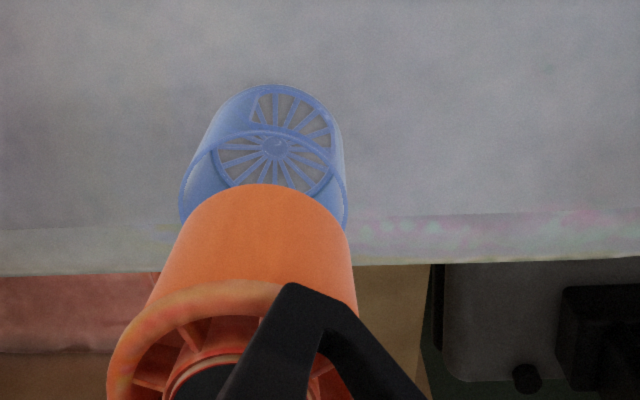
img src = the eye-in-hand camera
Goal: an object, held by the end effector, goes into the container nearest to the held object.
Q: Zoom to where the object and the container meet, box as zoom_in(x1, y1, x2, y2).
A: zoom_in(100, 70, 400, 370)
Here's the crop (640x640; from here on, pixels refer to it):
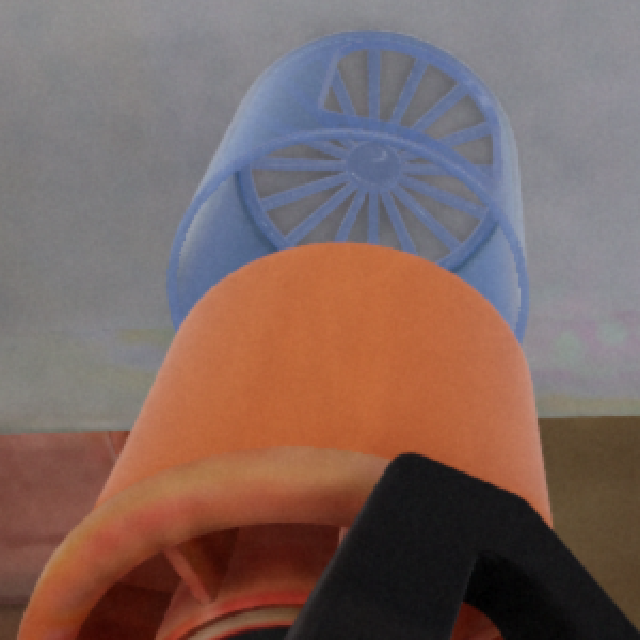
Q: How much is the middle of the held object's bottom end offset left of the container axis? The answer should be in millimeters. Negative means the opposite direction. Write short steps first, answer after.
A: Leading end at (349, 406), container at (348, 299)
Gap along the axis ≈ 32.4 mm
Pushed straight in, it lands at (367, 293)
Its miss has a component of 18.4 px right
Scale that way ≈ 6.5 px/mm
Offset = 18.4 / 6.5 = 2.8 mm
So: -2.8
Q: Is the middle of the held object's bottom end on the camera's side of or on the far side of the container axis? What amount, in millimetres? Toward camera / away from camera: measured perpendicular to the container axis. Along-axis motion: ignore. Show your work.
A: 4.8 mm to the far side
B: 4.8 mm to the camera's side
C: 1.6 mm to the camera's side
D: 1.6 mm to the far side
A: Leading end at (349, 406), container at (348, 299)
Gap along the axis ≈ 32.4 mm
Pushed straight in, it lands at (367, 293)
Its miss has a component of 9.4 px towards the camera
Scale that way ≈ 5.71 px/mm
Offset = 9.4 / 5.71 = 1.6 mm
So: C
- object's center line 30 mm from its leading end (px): (328, 549)
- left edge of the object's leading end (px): (163, 375)
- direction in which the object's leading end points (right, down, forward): [0.00, -0.47, 0.88]
